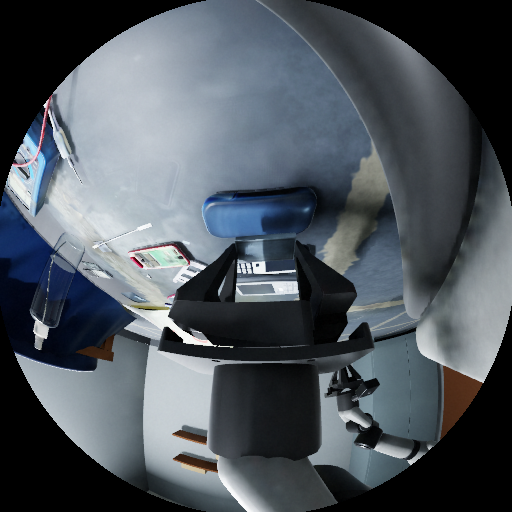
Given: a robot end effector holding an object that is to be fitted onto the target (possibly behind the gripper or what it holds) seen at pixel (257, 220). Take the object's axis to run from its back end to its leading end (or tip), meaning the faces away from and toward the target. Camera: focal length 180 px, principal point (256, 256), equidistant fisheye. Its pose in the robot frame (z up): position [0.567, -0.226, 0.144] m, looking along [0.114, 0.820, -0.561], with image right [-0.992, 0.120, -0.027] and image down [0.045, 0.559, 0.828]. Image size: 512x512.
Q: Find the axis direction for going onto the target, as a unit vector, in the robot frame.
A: [0.00, 0.00, -1.00]

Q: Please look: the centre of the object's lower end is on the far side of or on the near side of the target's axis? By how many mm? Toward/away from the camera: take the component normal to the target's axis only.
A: Far side, 0.4 mm

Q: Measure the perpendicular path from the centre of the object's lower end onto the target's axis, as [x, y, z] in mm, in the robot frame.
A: [7.1, -1.1, 0.0]

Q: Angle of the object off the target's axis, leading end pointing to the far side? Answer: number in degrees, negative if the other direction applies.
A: +6

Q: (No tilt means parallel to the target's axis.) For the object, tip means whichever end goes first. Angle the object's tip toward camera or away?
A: toward

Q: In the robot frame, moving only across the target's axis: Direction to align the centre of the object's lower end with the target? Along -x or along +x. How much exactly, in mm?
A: +x, 7.1 mm

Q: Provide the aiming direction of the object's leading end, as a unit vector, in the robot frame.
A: [0.01, 0.10, -0.99]

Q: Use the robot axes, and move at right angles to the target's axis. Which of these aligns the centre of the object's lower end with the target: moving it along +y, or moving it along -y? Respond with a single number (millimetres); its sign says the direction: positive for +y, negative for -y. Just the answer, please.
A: -1.1

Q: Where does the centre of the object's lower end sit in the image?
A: (265, 246)

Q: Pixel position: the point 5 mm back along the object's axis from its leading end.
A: (265, 250)

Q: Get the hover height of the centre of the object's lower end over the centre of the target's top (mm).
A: 31.8 mm

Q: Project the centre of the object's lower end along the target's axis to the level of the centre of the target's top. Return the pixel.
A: (264, 221)

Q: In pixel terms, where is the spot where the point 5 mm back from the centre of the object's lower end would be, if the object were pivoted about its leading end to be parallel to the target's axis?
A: (265, 251)
